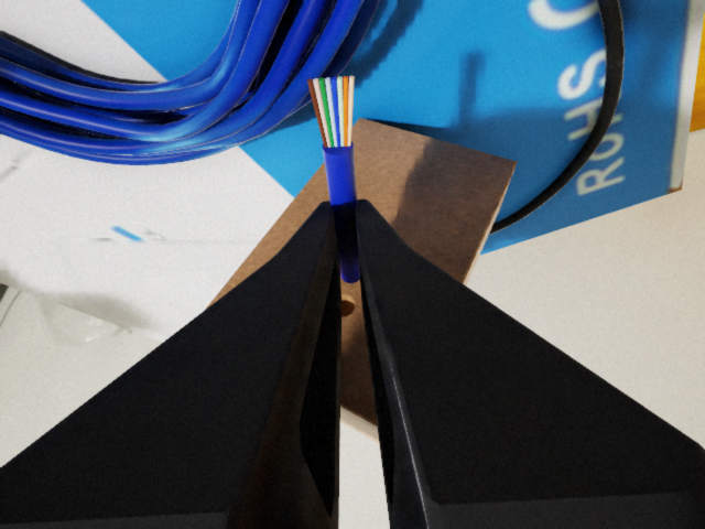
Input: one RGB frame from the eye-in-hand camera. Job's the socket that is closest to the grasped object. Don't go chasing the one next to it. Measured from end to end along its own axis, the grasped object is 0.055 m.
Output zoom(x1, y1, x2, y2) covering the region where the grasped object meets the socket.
zoom(270, 170, 430, 330)
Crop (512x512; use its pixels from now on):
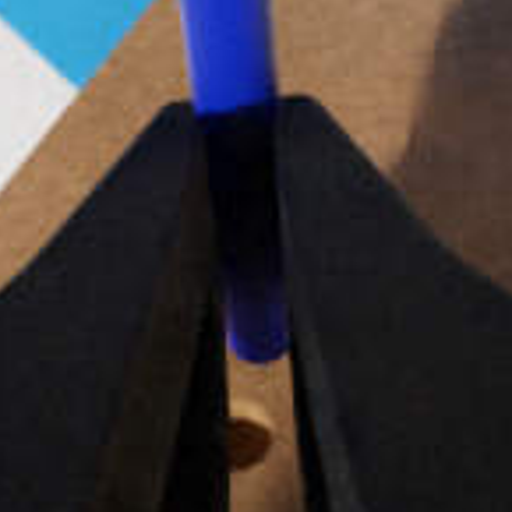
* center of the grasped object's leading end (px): x=261, y=335
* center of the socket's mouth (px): x=232, y=434
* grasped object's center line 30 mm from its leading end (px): x=233, y=73
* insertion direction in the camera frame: [0.07, 0.55, 0.83]
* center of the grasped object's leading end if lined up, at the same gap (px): x=217, y=357
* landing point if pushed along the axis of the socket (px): x=272, y=414
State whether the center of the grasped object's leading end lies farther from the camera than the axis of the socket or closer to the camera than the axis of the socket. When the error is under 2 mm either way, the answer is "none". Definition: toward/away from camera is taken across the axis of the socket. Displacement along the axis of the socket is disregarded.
none
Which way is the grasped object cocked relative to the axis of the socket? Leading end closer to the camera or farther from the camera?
closer
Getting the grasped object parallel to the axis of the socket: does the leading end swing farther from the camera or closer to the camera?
farther
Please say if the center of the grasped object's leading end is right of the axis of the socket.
yes
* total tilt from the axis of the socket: 4°
